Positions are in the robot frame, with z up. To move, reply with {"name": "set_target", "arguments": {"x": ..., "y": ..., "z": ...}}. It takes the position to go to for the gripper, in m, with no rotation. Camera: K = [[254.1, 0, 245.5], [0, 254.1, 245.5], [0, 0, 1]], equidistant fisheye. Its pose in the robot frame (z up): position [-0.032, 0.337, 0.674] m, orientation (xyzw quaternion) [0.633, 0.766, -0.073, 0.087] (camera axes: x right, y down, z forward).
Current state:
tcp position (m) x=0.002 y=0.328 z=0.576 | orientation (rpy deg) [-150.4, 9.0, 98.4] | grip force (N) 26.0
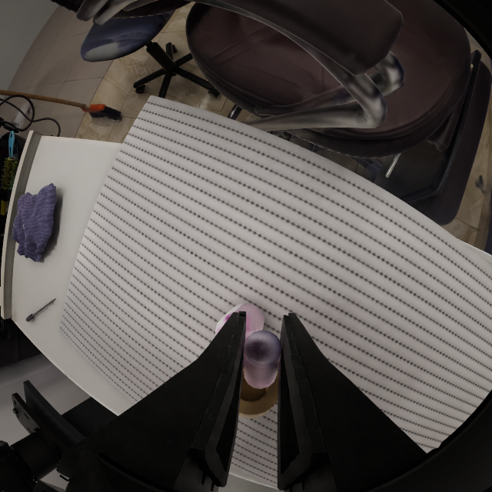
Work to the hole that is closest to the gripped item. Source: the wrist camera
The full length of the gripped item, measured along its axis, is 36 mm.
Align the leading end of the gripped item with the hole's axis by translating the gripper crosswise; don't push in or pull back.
{"name": "set_target", "arguments": {"x": 0.002, "y": 0.324, "z": 0.576}}
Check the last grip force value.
26.0 N
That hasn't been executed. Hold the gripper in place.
{"name": "set_target", "arguments": {"x": 0.002, "y": 0.328, "z": 0.576}}
